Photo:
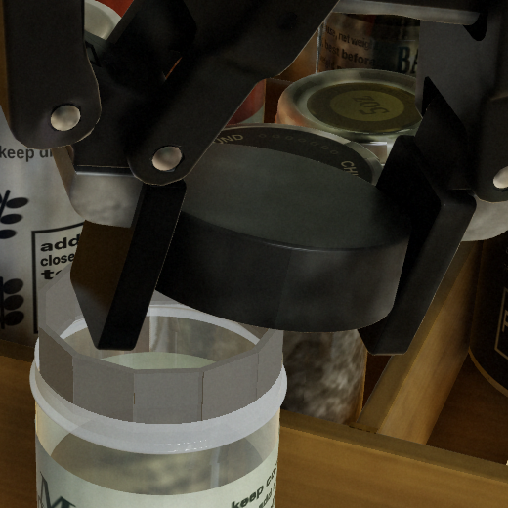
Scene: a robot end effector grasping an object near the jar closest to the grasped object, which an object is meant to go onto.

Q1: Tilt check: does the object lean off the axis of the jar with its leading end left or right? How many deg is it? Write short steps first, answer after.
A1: Leading end at (255, 270)
10 mm back along its center line: (266, 219)
If it were straight, that would be at (257, 221)
The difference has a component of 9.0 px right
At about 5.6 px/mm, that's 9.0 / 5.6 = 1.6 mm
Its back end leans asin(1.6 / 10) = 9° that way, so its leading end points left
Answer: left, 9 degrees

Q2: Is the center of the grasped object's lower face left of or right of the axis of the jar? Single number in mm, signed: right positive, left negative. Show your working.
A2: Leading end at (255, 270), jar at (159, 305)
Gap along the axis ≈ 5.4 mm
Pushed straight on, it lands at (253, 295)
Its miss has a component of 93.8 px right
Scale that way ≈ 5.49 px/mm
Offset = 93.8 / 5.49 = 17.1 mm
Answer: +17.1

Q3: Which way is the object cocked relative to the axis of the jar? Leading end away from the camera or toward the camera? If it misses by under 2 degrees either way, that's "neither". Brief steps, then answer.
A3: If it were straight, the object would be seen about 60° from end-on
It's seen about 68° from end-on
Its back end leans 68 - 60 = 8° away from the camera, so its leading end points toward the camera
Answer: toward

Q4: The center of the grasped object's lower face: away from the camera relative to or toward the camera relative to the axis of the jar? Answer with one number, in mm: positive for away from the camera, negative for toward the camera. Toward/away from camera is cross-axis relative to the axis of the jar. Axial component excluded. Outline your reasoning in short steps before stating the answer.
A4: Leading end at (255, 270), jar at (159, 305)
Gap along the axis ≈ 5.4 mm
Pushed straight on, it lands at (253, 295)
Its miss has a component of 13.9 px away from the camera
Scale that way ≈ 2.83 px/mm
Offset = 13.9 / 2.83 = 4.9 mm
Answer: +4.9

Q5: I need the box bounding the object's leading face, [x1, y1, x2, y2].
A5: [117, 215, 393, 334]

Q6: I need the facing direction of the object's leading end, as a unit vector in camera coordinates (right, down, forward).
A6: [-0.17, 0.91, 0.38]

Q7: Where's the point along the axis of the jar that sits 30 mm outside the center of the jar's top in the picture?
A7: (162, 156)
